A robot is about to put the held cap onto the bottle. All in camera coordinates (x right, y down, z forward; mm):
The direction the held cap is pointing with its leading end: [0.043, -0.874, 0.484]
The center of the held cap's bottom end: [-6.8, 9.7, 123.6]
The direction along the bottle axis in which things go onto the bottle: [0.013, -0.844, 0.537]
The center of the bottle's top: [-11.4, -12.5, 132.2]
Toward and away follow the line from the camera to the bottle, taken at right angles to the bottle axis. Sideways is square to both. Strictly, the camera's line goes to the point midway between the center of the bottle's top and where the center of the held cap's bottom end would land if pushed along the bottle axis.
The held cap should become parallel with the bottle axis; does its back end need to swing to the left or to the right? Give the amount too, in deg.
Right, 1.4°
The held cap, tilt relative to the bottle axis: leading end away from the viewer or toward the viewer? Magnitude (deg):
Toward, 3.6°
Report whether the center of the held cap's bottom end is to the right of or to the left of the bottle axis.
Right
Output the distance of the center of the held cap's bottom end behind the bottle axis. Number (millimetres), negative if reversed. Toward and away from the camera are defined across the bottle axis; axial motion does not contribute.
4
